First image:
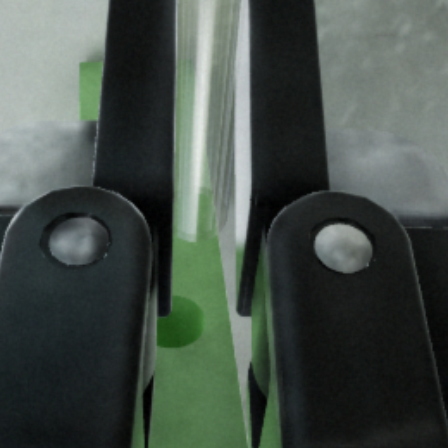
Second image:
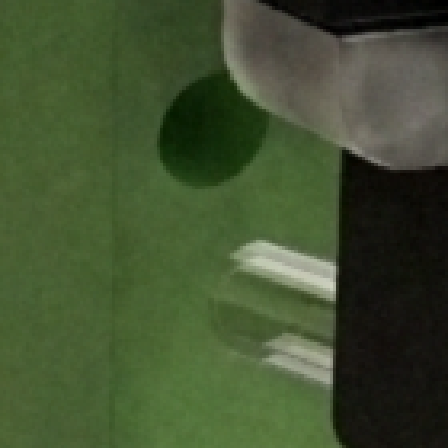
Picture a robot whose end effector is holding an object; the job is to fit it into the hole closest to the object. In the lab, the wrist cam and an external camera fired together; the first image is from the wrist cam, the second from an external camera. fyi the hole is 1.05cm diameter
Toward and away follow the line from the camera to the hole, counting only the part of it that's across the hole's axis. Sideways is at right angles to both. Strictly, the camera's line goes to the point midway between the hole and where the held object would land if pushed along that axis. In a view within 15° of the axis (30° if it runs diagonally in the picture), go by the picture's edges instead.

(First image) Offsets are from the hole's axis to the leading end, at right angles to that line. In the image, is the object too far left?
No

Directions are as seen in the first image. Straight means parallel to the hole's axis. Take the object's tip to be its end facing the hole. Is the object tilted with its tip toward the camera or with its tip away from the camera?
It's tilted 15° with its tip away from the camera.

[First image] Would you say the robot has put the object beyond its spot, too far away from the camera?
Yes

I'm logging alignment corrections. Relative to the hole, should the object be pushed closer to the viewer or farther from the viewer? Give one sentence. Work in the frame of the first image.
It should be pushed closer to the viewer.

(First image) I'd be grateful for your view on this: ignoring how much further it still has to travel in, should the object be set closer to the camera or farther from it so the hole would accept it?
closer
